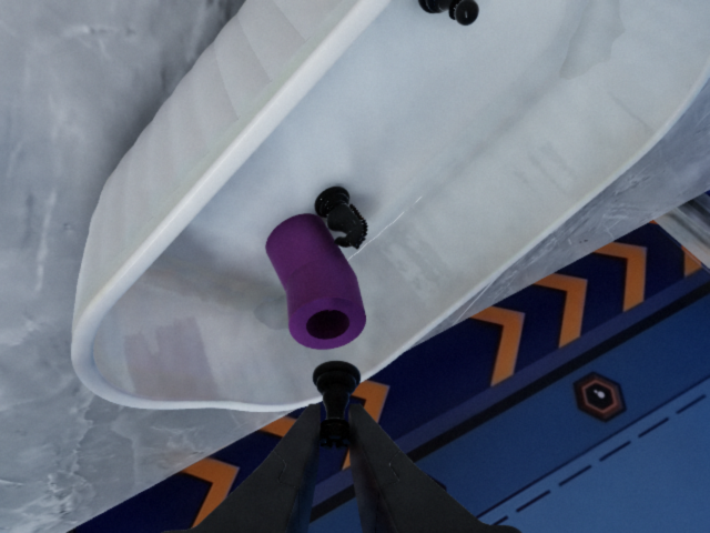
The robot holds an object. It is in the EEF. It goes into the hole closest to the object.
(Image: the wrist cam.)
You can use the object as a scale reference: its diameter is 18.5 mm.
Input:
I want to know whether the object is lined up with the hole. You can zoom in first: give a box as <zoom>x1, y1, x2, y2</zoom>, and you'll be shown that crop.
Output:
<zoom>230, 230, 460, 460</zoom>
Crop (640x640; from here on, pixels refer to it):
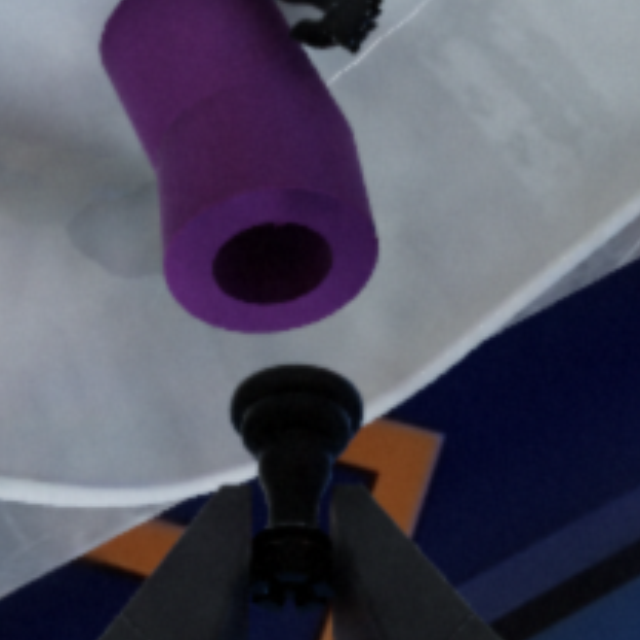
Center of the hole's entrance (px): (272, 264)
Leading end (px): (297, 400)
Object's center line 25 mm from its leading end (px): (291, 569)
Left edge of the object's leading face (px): (230, 402)
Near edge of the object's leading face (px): (290, 359)
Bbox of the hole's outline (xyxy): [212, 222, 332, 304]
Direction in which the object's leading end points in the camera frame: [0.00, -0.68, 0.73]
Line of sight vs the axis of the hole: 48 deg
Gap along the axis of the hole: 31.5 mm
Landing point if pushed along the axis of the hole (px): (271, 234)
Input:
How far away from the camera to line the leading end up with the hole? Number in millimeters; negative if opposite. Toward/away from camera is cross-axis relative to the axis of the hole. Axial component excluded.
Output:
+7.1
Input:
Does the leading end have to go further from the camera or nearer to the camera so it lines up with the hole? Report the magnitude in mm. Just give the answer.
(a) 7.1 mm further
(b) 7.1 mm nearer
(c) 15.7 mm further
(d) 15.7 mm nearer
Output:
a
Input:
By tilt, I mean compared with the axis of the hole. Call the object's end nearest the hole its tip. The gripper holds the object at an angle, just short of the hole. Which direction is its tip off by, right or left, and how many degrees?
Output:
Right, 9 degrees
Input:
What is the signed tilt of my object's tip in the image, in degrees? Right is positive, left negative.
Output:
9°
